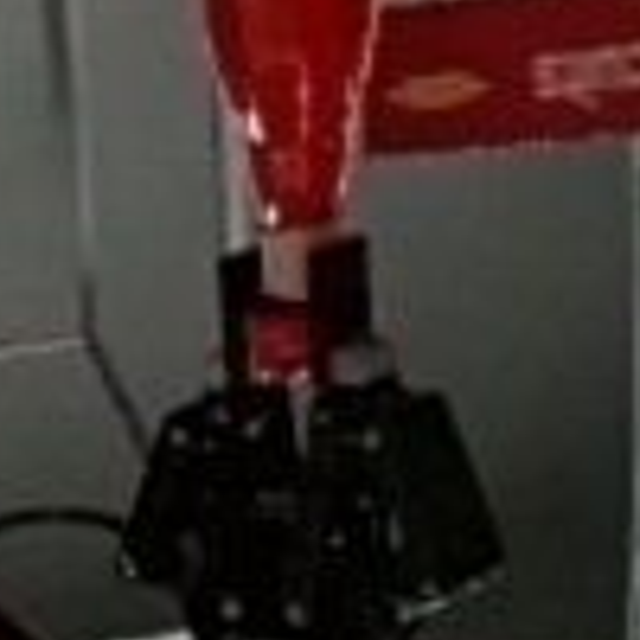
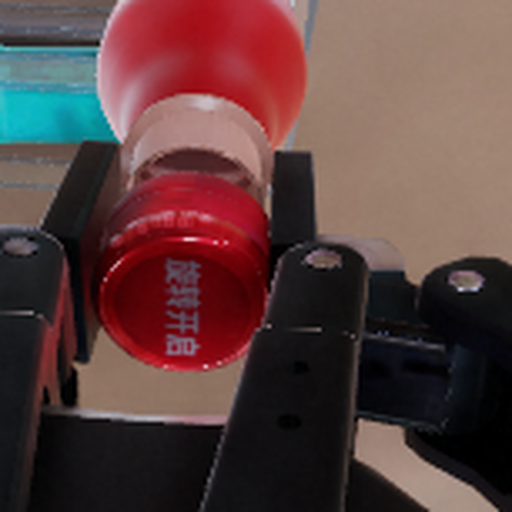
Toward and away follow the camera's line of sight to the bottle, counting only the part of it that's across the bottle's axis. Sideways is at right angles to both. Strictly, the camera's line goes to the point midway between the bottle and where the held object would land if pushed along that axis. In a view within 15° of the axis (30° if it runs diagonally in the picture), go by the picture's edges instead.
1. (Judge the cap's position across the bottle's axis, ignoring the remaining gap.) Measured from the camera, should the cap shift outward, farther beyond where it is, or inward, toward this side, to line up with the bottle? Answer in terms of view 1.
Outward
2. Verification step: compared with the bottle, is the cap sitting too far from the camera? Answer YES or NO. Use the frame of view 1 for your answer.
NO
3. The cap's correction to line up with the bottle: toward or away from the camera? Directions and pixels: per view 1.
Away
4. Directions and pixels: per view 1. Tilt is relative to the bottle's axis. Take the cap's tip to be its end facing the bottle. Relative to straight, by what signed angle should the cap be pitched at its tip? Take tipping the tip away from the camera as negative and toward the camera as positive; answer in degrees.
+3°
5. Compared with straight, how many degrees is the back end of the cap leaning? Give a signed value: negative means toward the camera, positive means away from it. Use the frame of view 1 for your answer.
-3°
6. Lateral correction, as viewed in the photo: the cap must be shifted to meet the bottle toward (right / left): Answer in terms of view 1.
Right
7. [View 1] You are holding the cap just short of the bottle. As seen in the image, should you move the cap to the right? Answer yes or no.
Yes
